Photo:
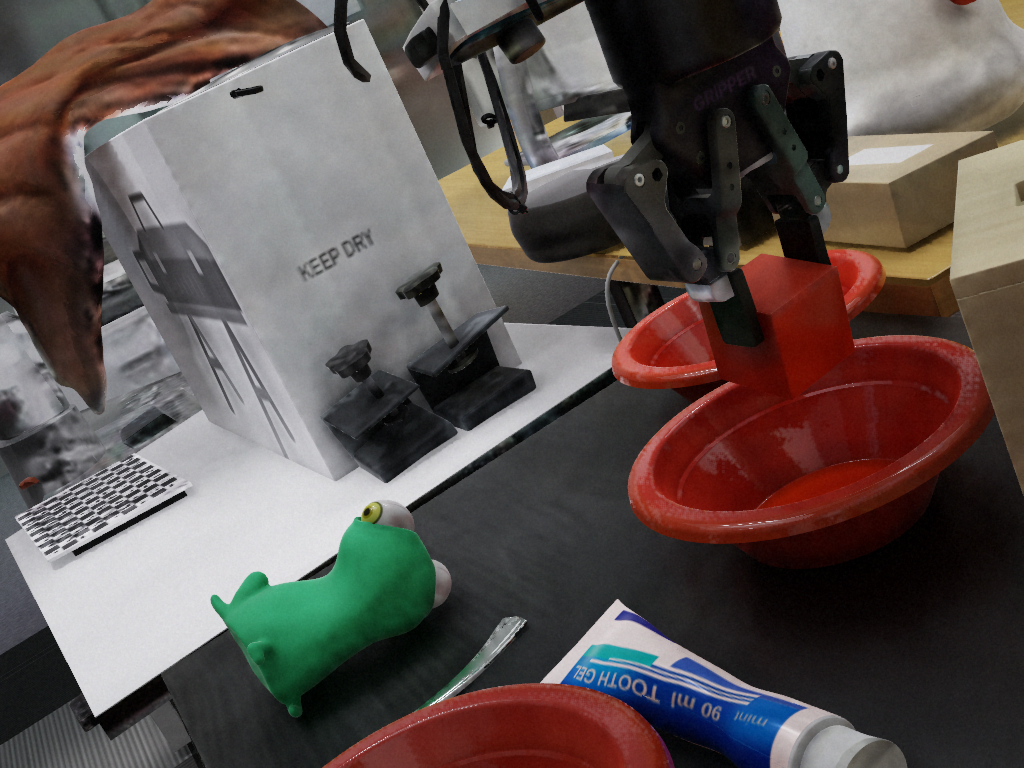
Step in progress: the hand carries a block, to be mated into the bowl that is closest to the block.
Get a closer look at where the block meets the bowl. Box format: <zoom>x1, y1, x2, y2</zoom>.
<zoom>414, 80, 1024, 690</zoom>
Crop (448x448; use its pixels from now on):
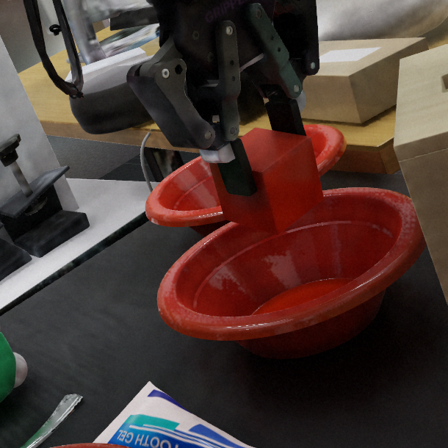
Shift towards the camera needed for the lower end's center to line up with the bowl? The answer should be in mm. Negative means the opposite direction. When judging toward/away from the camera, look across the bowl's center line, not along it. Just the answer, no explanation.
18.8
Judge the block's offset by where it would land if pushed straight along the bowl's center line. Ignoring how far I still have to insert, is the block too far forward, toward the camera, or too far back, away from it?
It's too far back.
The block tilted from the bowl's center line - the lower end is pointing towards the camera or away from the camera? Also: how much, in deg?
Away, 9.1°
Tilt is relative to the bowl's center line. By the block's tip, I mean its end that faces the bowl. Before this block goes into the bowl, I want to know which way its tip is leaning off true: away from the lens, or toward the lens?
Away from the lens
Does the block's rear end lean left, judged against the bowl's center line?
No
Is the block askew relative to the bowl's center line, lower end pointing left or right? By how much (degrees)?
Left, 6.4°
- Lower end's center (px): (273, 209)
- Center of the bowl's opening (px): (283, 251)
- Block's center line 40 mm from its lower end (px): (260, 156)
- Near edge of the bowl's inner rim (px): (303, 303)
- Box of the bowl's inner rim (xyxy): [177, 194, 401, 317]
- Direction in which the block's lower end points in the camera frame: [0.32, 0.83, 0.46]
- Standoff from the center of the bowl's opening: 21.9 mm
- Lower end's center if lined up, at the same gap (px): (272, 222)
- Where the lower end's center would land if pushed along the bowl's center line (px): (284, 238)
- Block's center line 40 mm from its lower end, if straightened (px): (252, 155)
